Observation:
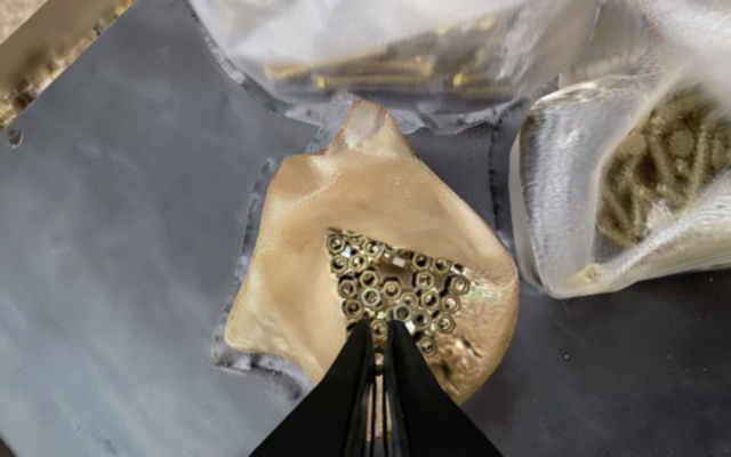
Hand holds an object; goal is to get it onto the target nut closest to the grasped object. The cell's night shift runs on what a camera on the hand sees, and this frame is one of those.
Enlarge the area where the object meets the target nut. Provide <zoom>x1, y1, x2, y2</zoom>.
<zoom>320, 290, 440, 410</zoom>
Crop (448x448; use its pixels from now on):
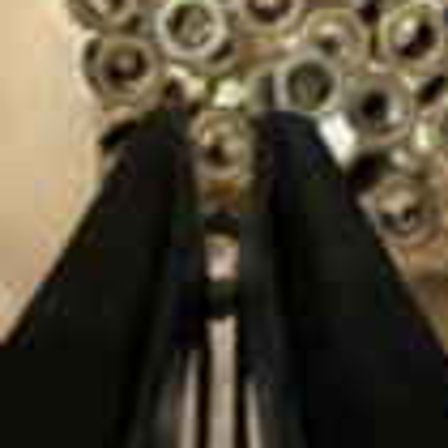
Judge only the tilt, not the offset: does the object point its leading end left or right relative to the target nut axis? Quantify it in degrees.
Can't tell exactly from this view: somewhere between 21° left and 9° right. I'd look again from closer, or from another side.
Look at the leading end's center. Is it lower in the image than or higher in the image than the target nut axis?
lower
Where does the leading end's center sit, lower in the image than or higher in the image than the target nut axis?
lower
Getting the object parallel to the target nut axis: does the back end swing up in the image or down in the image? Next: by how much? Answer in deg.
Can't tell exactly from this view: probably between 16° up and 13° down. I'd look again from closer, or from another side.
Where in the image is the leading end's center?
(217, 250)
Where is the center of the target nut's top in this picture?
(221, 146)
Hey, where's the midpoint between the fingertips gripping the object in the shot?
(216, 179)
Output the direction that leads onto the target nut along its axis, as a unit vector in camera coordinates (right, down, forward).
[0.05, 0.13, 0.99]
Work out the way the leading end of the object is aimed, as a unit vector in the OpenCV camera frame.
[0.04, 0.04, 1.00]
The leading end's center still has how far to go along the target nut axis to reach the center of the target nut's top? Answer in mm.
Hard to tell from nearly end-on: about 23 to 38 mm. A look from the side would settle it.
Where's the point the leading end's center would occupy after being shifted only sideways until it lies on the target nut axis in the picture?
(218, 222)
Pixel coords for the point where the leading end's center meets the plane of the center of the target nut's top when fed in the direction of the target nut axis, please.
(221, 168)
